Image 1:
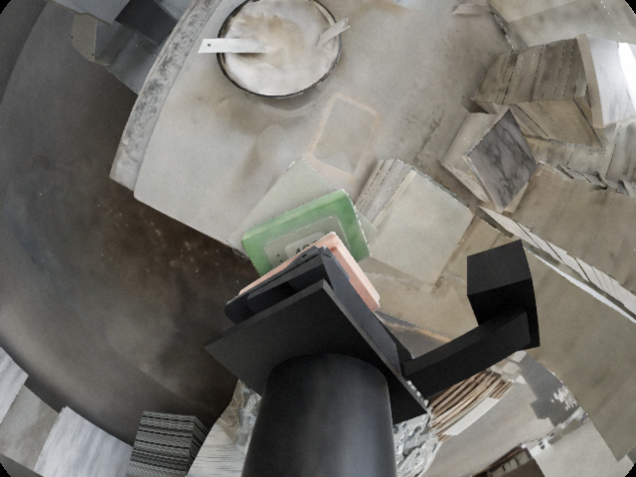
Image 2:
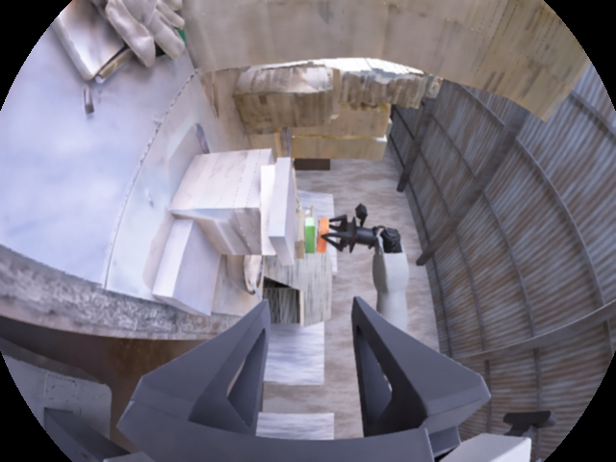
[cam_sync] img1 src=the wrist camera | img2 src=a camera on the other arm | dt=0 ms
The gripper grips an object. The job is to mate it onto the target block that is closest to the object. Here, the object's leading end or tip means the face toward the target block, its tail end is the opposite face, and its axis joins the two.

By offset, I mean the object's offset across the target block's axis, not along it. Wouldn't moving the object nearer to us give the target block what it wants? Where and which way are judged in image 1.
Yes
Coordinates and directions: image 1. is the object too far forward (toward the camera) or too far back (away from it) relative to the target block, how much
too far back, 32.1 mm
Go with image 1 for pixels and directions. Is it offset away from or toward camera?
Away
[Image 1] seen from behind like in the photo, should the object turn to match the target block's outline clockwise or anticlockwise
clockwise
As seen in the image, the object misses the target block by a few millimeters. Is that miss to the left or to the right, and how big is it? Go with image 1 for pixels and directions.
To the left, 6.0 mm
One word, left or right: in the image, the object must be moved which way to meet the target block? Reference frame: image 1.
right
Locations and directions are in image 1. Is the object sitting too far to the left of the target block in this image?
Yes
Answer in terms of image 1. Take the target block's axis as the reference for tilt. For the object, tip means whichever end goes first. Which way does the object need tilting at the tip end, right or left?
Left
